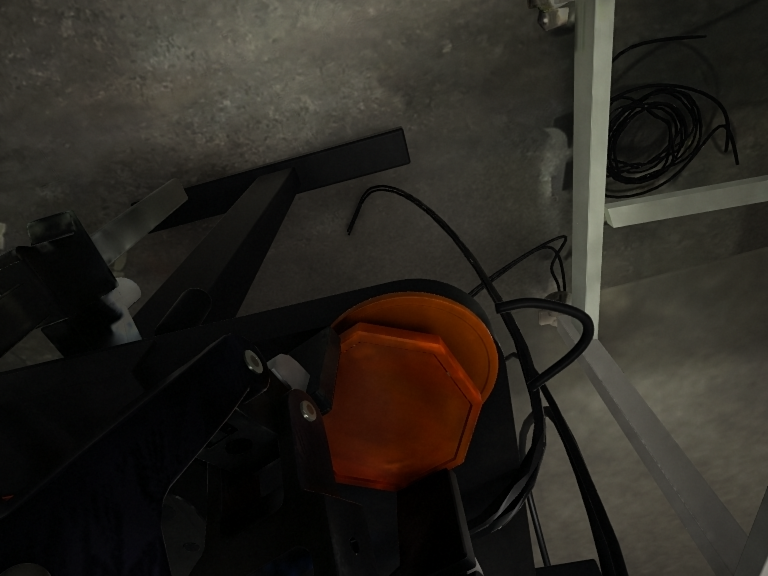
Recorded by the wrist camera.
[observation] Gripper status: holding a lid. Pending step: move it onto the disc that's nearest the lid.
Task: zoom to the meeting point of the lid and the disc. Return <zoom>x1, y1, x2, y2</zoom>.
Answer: <zoom>210, 150, 620, 560</zoom>
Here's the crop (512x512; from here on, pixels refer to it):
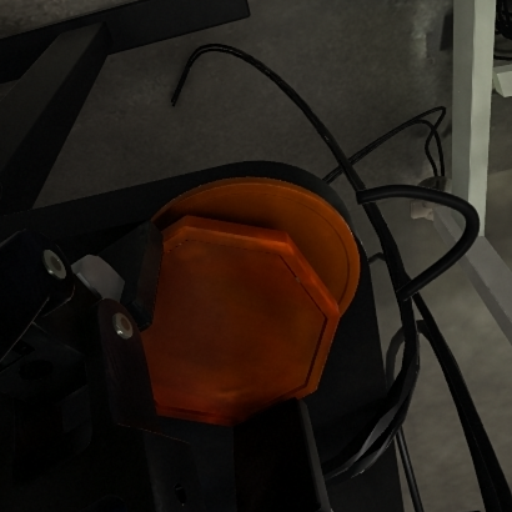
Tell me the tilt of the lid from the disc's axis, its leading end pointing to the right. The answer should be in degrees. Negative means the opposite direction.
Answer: 3
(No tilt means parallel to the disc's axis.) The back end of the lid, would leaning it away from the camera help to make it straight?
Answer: Yes
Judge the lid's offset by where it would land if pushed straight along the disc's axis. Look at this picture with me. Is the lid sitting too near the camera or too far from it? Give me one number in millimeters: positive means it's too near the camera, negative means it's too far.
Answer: -6.3 mm
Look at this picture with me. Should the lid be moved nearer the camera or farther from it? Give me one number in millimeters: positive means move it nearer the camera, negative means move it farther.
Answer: +6.3 mm
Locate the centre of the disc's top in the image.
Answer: [244, 281]
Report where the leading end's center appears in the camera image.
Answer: [215, 320]
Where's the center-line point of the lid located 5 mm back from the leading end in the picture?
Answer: [215, 332]
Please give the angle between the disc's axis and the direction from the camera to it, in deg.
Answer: 42°
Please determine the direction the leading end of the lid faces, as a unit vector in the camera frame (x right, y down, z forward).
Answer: [0.03, -0.39, 0.92]
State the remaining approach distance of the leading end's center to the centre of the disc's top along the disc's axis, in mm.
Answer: 8.4 mm
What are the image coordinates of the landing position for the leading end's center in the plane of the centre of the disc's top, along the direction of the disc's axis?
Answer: [215, 299]
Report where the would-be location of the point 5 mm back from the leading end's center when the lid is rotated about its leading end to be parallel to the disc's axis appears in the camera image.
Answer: [216, 334]
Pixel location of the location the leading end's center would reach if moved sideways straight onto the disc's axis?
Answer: [247, 302]
